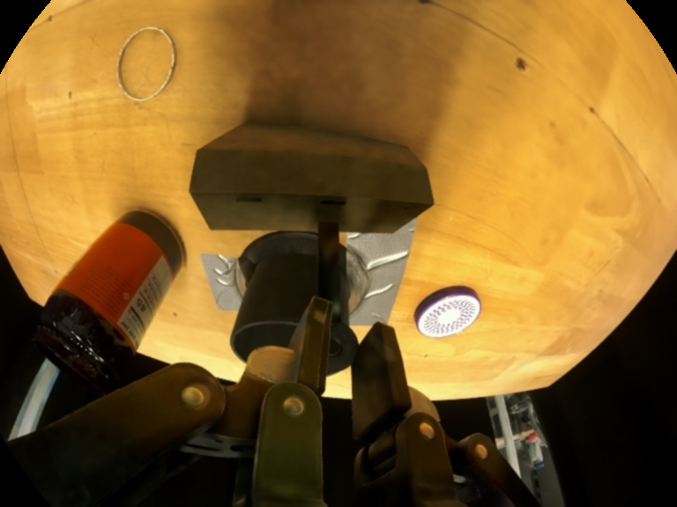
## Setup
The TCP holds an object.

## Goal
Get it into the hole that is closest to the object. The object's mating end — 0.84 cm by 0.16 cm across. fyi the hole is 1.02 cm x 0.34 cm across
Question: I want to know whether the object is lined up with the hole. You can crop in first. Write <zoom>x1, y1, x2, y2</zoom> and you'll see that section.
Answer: <zoom>260, 190, 380, 310</zoom>
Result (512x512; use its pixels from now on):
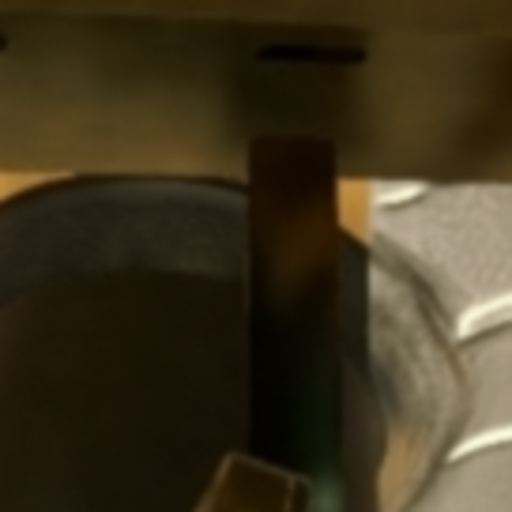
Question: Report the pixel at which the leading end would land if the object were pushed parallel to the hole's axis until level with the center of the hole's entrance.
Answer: [288, 56]
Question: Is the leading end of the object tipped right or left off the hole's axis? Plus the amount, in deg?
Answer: 1.5° right
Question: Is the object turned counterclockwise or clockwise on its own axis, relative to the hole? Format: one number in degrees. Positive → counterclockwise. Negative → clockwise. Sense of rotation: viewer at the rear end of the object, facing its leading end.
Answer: 1.4
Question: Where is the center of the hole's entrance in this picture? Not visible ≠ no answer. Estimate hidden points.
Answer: [313, 54]
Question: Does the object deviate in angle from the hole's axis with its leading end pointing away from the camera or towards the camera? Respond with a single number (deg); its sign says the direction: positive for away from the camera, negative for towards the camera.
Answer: -5.9
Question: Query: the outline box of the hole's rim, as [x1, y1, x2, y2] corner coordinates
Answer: [255, 44, 366, 64]
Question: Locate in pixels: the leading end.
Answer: [292, 135]
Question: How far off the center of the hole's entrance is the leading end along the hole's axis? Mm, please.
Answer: 7.8 mm
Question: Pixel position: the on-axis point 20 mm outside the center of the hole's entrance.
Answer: [325, 265]
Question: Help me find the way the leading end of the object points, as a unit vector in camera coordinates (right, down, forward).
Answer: [-0.03, -0.99, 0.13]
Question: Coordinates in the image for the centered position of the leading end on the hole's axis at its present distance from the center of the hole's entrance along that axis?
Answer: [317, 133]
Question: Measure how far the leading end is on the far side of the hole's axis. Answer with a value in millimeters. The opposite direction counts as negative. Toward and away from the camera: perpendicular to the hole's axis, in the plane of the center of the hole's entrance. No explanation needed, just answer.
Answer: 0.1
